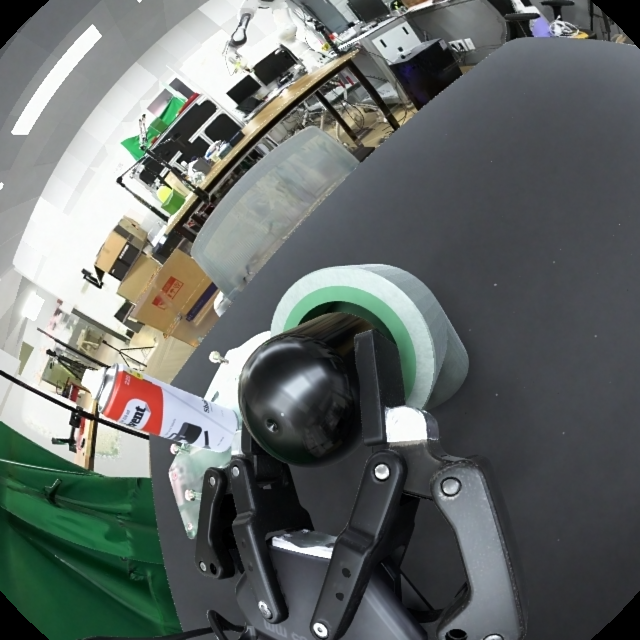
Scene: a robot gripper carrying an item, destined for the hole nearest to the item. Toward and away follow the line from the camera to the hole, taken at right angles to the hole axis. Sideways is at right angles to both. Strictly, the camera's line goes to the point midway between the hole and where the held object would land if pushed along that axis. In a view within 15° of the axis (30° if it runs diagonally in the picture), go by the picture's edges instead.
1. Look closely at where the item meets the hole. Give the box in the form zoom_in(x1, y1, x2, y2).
zoom_in(190, 210, 450, 470)
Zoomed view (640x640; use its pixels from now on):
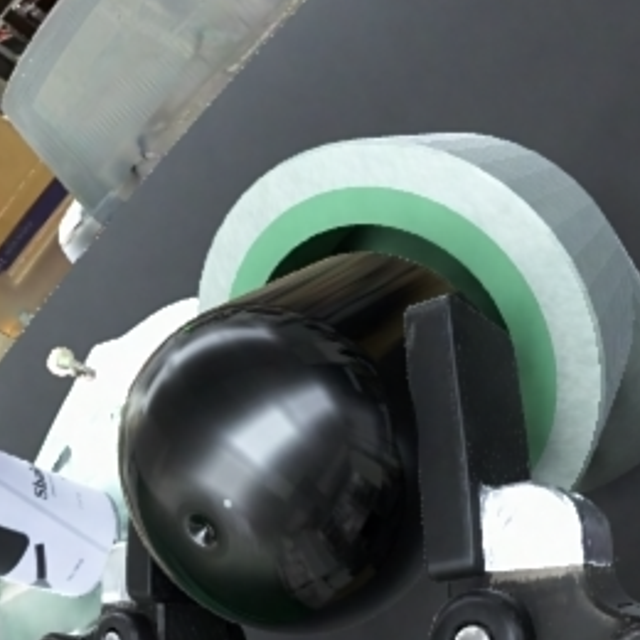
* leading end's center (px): [376, 392]
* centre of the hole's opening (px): [373, 372]
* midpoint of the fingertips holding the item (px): [302, 352]
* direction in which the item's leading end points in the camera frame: [0.49, -0.20, 0.85]
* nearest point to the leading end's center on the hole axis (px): [366, 377]
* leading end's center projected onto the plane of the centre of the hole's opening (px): [382, 386]

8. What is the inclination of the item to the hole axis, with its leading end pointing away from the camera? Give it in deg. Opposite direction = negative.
+1
